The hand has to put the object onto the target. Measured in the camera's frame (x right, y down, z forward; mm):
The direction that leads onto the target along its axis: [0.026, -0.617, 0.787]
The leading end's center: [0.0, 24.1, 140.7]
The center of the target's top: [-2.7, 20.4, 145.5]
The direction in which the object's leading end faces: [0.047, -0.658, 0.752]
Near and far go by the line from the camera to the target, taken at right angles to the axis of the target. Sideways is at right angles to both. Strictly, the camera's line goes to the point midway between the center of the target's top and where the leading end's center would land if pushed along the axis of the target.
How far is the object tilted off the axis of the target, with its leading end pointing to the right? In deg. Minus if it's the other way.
1
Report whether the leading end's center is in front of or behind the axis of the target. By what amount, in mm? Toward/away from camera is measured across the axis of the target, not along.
0 mm
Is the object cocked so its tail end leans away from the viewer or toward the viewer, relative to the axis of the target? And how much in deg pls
away, 3 degrees
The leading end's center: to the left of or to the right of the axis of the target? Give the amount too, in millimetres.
right, 3 mm
